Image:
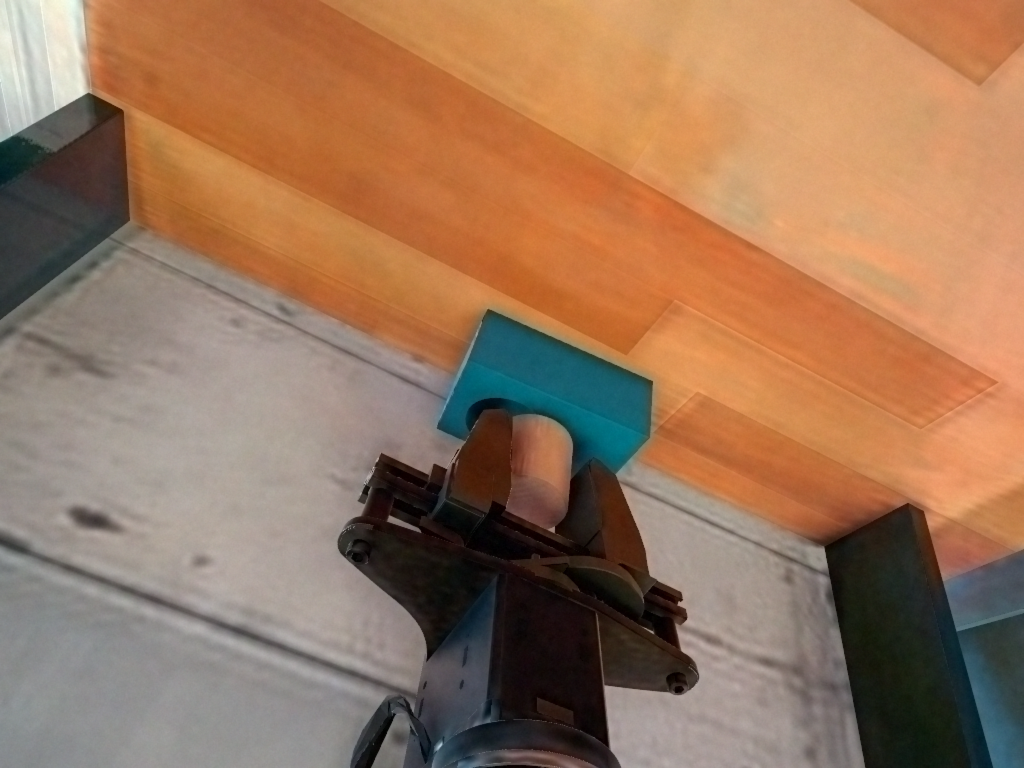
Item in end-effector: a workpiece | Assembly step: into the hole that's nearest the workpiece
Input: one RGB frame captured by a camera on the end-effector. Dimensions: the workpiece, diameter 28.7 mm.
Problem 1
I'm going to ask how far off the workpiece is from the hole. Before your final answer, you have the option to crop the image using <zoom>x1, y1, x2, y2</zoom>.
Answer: <zoom>420, 340, 670, 590</zoom>
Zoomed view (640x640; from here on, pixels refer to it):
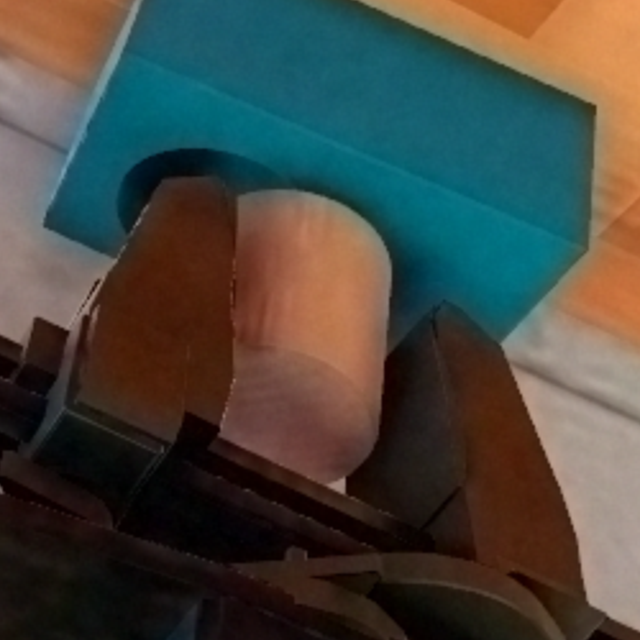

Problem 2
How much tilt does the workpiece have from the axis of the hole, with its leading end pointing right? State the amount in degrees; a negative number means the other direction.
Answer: -3

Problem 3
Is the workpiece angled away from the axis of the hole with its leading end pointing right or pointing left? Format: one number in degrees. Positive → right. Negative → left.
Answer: -3

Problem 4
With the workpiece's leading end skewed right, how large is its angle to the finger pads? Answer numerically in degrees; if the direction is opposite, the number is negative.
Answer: 0
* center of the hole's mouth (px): x=215, y=221
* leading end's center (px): x=289, y=263
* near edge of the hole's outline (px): x=231, y=152
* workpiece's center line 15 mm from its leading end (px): x=277, y=341
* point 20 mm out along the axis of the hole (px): x=184, y=330
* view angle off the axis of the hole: 50°
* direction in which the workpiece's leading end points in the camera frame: [0.14, -0.62, 0.77]
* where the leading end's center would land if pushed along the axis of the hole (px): x=295, y=239
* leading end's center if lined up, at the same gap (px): x=209, y=245
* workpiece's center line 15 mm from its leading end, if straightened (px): x=270, y=347
